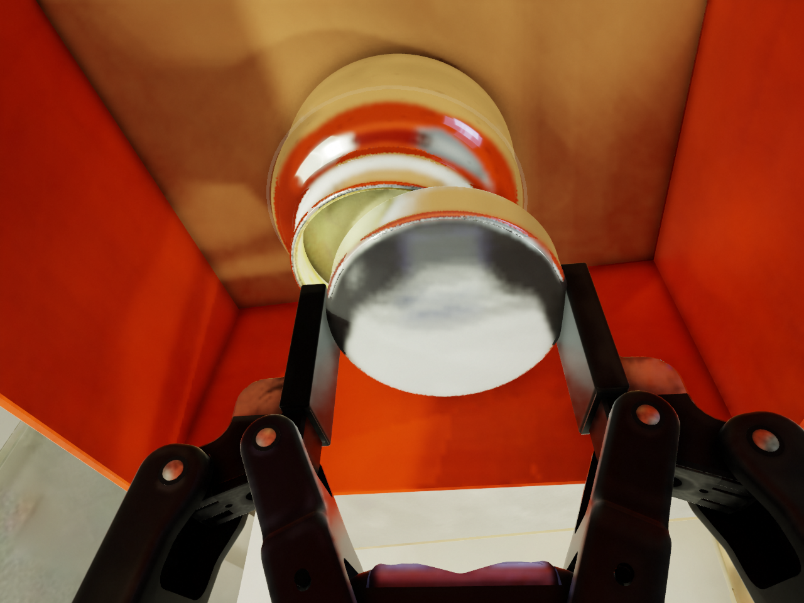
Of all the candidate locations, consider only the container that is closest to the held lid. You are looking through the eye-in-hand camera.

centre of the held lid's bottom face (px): [443, 289]
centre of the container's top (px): [391, 272]
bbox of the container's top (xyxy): [288, 182, 494, 337]
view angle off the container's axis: 42°
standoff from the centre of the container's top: 4.3 mm
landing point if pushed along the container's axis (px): [443, 279]
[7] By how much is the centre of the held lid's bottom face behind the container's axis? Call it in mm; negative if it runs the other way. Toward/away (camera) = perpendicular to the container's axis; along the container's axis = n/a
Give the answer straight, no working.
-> 2.1
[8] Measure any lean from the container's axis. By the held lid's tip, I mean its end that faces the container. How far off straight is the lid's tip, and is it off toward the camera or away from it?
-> 6°, away from the camera
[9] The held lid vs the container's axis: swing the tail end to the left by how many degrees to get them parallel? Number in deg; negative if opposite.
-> 0
